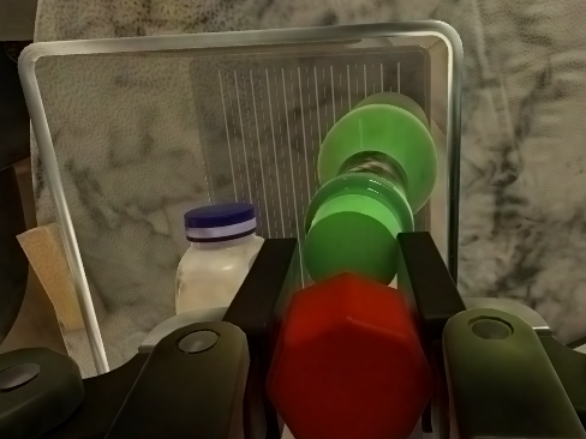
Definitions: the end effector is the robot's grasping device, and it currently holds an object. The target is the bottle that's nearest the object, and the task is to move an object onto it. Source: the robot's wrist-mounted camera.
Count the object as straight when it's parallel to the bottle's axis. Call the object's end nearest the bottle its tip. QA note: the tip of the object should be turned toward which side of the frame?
Right

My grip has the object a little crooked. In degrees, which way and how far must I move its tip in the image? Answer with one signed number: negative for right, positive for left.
-7°

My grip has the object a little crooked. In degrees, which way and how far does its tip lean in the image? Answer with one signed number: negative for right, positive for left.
7°

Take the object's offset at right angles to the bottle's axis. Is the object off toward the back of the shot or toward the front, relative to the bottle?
Toward the back

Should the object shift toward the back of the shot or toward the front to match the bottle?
Toward the front

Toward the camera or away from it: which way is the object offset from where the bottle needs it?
Away

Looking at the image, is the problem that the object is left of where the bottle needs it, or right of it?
It's right of it.

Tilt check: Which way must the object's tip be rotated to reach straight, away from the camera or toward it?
The tip must be rotated 2° toward the camera.

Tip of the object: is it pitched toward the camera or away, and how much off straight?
Away, 2°

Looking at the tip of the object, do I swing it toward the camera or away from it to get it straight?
Toward
